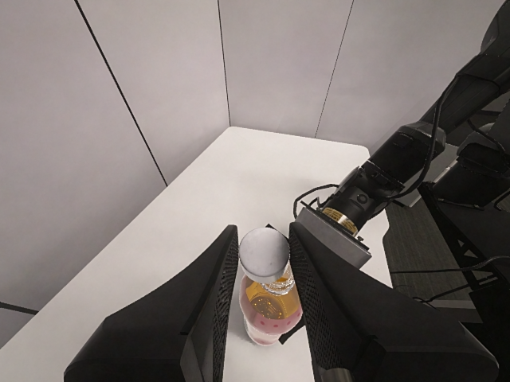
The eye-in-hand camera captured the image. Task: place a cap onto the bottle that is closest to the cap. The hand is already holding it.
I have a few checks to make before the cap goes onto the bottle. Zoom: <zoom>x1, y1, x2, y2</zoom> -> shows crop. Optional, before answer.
<zoom>200, 210, 320, 330</zoom>
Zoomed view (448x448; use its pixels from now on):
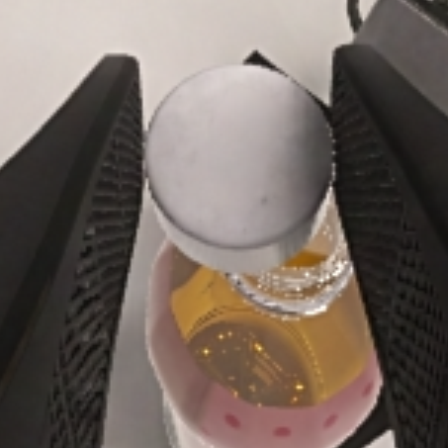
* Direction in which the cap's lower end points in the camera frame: [0.07, 0.69, 0.72]
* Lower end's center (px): (239, 177)
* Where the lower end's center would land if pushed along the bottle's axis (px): (234, 223)
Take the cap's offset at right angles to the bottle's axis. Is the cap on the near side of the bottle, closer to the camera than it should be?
Yes
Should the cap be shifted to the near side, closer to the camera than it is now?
No
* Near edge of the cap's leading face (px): (219, 271)
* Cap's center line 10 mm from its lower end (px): (237, 151)
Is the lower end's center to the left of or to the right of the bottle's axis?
Left
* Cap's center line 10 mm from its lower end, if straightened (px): (242, 149)
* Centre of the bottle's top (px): (290, 209)
